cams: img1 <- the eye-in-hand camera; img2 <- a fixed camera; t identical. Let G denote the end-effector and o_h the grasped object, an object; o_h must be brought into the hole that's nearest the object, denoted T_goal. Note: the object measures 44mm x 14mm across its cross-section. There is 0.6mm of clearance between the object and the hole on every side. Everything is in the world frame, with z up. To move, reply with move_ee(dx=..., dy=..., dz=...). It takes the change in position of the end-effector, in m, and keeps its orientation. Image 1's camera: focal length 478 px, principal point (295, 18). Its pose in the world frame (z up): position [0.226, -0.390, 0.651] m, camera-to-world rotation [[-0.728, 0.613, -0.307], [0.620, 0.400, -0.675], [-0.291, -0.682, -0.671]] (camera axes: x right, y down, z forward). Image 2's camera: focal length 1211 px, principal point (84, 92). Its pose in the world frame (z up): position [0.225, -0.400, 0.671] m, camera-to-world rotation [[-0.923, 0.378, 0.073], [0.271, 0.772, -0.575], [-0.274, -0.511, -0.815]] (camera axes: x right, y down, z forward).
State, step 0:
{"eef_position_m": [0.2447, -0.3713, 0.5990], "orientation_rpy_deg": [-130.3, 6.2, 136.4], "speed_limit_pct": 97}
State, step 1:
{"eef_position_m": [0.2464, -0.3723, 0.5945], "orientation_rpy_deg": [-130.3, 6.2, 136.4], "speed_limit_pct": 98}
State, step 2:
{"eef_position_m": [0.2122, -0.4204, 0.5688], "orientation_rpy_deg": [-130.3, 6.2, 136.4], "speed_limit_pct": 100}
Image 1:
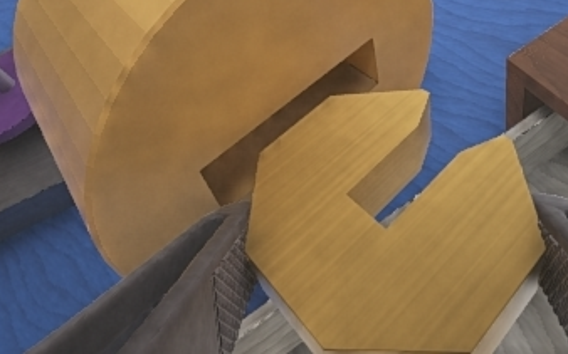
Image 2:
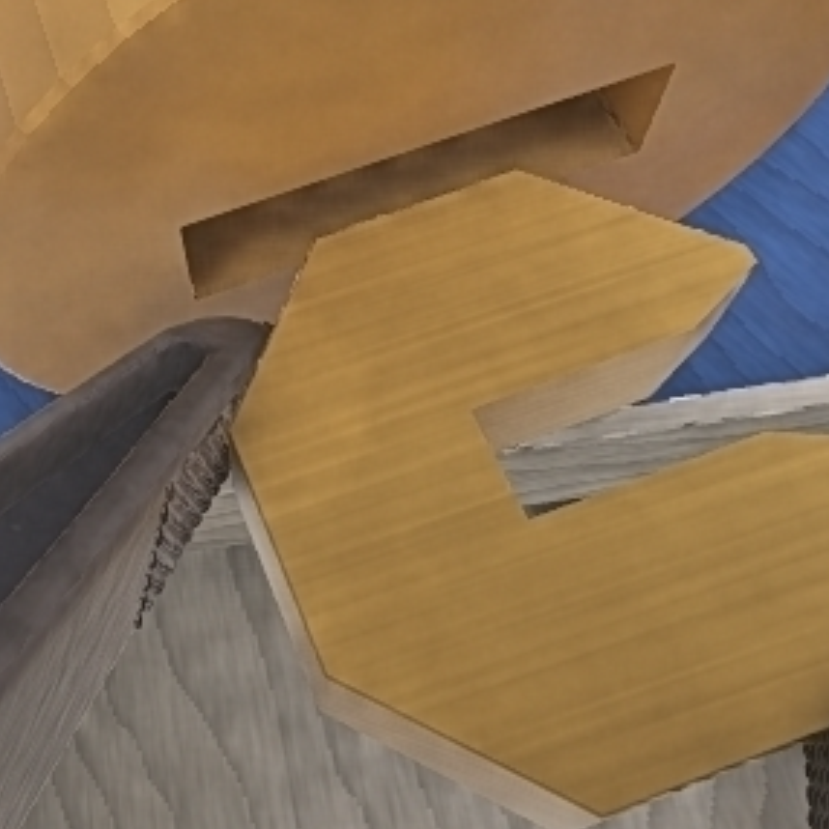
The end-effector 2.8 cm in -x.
move_ee(dx=-0.0280, dy=0.0000, dz=0.0000)
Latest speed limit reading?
100%
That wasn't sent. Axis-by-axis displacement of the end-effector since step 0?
[-0.0325, -0.0491, -0.0302]
